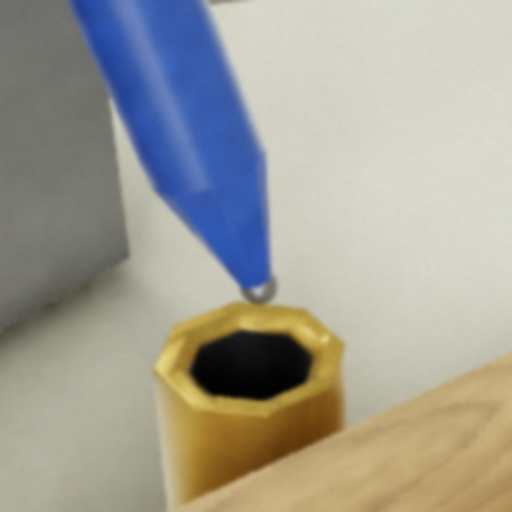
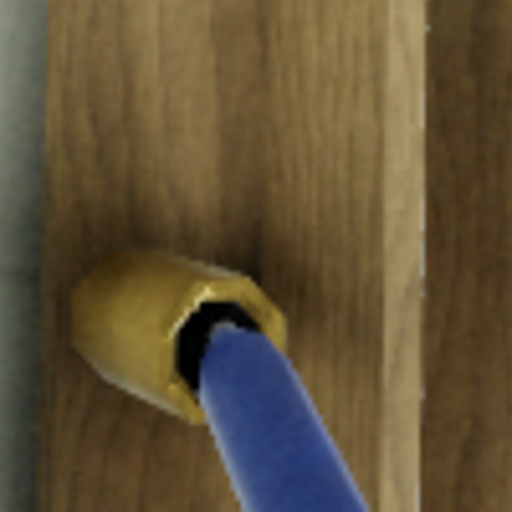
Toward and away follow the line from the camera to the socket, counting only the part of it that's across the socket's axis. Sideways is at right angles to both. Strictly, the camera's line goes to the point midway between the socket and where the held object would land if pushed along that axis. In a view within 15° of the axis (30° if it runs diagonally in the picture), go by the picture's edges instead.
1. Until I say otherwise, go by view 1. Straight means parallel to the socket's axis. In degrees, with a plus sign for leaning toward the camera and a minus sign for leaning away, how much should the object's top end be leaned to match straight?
+8°

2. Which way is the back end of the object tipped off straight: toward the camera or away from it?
The back end is tipped away from the camera.

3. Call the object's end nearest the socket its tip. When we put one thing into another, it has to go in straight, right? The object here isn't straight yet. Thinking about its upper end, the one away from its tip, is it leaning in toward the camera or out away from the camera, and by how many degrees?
Out away from the camera, 8 degrees.

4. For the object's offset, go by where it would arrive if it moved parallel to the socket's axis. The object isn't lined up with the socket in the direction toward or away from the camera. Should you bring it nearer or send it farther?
Nearer

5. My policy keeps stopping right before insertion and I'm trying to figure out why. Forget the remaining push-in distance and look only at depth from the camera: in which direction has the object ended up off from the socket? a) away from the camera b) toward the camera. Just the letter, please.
a

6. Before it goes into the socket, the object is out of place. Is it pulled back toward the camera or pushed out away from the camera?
Pushed out

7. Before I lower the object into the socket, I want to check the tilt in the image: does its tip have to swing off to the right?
No

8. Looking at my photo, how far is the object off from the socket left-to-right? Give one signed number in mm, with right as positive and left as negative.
+2 mm

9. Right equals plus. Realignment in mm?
-2 mm
